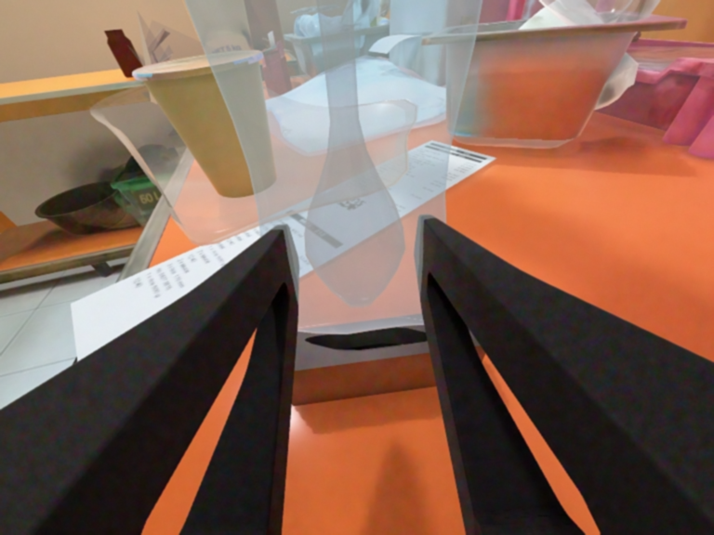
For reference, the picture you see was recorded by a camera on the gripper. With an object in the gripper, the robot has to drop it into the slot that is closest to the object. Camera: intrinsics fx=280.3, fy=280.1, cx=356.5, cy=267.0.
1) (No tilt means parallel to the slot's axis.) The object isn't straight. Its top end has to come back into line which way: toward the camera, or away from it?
toward
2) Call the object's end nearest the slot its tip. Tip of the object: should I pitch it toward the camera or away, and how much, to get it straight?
Away, 12°
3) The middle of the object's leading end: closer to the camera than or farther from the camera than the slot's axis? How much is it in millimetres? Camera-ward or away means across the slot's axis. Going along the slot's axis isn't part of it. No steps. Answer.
Closer, 11 mm
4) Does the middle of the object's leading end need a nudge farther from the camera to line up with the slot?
Yes
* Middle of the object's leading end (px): (361, 327)
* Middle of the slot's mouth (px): (371, 337)
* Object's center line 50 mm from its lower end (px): (346, 143)
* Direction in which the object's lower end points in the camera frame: [0.07, 0.86, 0.50]
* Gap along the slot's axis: 22 mm
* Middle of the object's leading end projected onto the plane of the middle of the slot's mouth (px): (366, 365)
